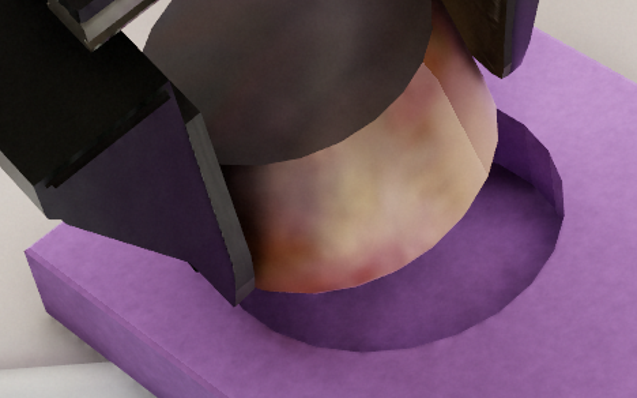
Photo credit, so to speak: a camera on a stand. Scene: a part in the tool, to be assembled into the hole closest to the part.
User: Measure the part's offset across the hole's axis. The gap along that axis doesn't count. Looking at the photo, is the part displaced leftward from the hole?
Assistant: Yes
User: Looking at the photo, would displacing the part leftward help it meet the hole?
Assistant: No
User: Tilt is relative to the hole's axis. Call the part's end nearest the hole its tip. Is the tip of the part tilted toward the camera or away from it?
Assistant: away
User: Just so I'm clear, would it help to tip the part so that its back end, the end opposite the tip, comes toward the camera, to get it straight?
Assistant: No
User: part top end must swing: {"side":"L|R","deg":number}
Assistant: {"side":"R","deg":8}
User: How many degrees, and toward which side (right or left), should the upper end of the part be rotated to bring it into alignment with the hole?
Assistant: 8° to the right
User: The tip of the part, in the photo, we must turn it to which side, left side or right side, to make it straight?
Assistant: left
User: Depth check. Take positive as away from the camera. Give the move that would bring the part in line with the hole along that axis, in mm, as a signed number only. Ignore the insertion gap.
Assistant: -8.5
